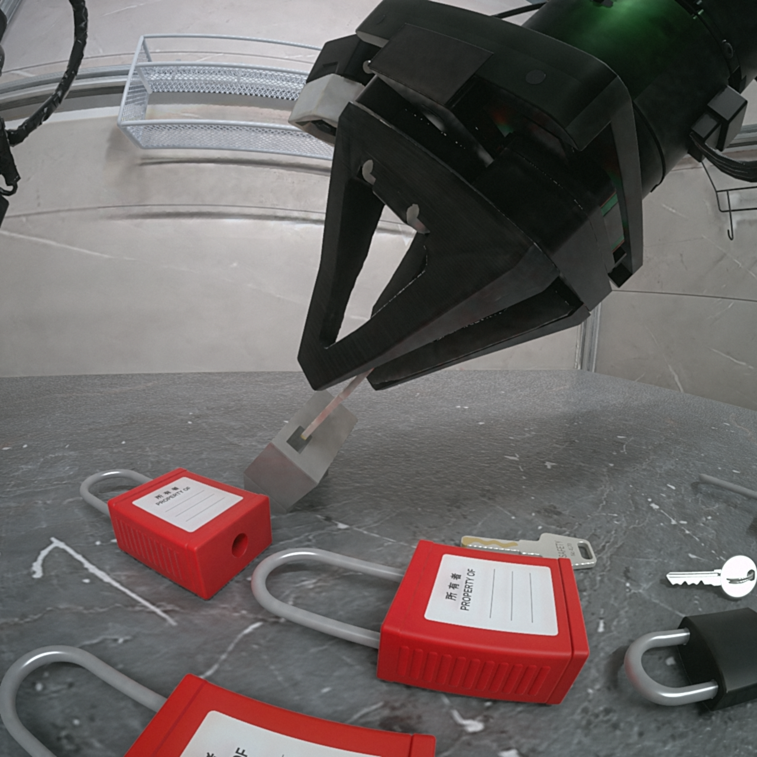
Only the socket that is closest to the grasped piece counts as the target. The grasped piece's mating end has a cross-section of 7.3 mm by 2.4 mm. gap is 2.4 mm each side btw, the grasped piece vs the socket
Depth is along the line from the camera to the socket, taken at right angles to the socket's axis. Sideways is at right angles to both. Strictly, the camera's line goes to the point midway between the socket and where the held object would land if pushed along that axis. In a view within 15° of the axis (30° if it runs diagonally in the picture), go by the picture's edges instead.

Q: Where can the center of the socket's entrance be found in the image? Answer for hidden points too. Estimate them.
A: (299, 439)

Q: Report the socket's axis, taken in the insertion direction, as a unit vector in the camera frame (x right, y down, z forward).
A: [-0.63, 0.60, 0.50]

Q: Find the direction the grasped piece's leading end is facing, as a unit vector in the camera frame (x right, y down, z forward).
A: [-0.61, 0.62, 0.49]

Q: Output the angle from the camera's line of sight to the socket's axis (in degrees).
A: 45°

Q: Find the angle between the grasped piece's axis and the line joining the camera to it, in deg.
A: 47°

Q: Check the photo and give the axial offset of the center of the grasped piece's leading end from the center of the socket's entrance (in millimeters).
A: 1 mm

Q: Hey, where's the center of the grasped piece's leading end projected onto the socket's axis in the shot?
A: (301, 437)

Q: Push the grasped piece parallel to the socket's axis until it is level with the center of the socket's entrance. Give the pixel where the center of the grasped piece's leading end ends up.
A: (302, 437)

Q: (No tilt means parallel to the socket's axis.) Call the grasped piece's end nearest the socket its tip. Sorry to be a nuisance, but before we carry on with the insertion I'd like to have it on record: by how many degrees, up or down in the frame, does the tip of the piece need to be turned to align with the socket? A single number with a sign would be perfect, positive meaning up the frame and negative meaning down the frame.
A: +2°

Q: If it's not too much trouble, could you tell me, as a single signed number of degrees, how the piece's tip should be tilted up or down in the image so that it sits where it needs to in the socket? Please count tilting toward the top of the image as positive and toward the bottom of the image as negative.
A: +2°

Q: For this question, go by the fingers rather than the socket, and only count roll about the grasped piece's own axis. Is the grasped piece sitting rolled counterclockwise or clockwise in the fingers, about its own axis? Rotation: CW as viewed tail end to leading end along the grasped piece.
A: counterclockwise
